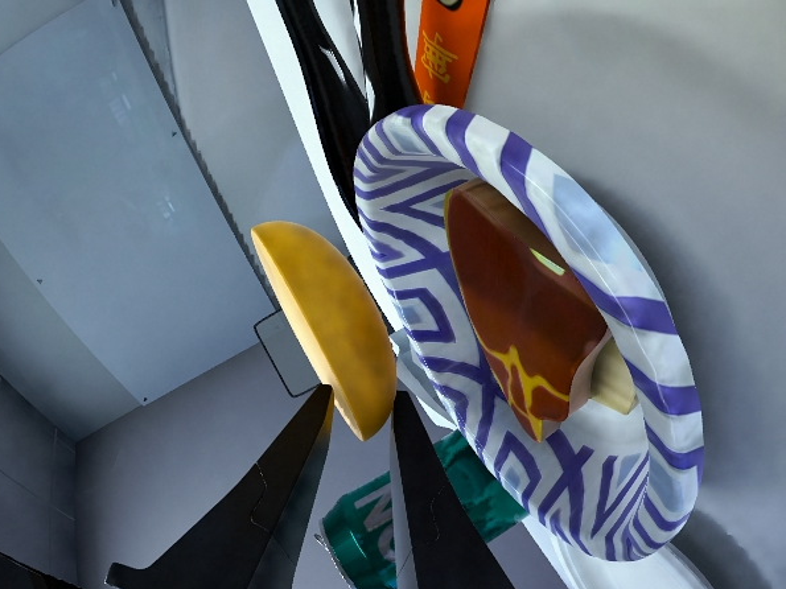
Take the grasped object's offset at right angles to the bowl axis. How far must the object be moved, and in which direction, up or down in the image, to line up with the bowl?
32.8 mm down

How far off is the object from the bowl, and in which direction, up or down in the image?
32.8 mm up

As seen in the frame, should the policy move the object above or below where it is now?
Below

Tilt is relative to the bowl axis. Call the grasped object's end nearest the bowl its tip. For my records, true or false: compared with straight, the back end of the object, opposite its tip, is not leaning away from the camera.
True

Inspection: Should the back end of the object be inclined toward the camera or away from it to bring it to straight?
The back end should be inclined 4° away from the camera.

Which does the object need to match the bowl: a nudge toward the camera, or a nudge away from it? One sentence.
It needs a nudge toward the camera.
